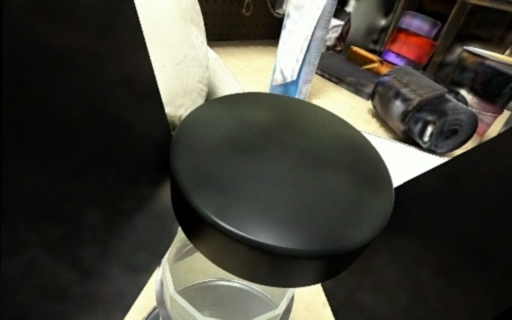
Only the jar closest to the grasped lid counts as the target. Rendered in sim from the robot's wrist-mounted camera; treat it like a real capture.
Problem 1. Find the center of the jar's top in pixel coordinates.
(233, 254)
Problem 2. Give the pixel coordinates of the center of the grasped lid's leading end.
(273, 187)
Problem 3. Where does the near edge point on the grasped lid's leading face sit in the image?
(251, 283)
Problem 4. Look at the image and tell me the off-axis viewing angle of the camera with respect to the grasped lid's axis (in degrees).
43
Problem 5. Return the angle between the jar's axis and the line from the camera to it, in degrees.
36
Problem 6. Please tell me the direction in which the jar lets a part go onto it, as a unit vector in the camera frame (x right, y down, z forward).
[-0.19, 0.80, 0.57]
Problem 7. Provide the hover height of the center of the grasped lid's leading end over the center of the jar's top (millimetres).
31.7
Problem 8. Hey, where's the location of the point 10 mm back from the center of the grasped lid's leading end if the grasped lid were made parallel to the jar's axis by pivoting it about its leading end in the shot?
(282, 156)
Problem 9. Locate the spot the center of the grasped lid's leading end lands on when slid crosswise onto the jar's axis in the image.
(250, 180)
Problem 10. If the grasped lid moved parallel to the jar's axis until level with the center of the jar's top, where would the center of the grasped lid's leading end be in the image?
(251, 260)
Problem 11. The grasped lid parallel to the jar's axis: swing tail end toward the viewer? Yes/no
No
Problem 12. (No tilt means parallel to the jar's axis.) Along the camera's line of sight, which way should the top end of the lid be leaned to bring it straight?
Away from the camera
